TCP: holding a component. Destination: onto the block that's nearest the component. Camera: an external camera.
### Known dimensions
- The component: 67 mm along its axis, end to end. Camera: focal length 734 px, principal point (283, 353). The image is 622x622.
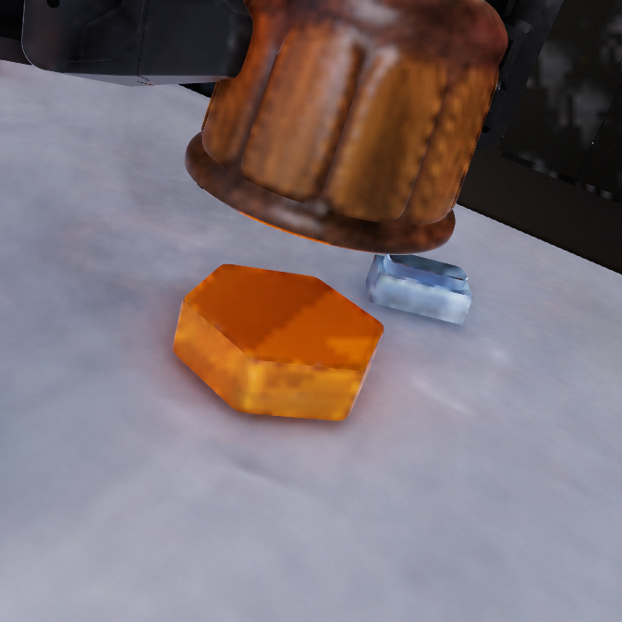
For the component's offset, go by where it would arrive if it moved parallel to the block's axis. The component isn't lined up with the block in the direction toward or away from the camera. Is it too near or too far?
Too far
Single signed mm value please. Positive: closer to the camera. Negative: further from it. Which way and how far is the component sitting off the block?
-3.5
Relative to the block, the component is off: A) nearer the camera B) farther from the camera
B
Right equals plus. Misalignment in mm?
-0.8 mm
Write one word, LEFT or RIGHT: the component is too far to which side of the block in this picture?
LEFT
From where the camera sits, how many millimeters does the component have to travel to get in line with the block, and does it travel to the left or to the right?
0.8 mm, to the right
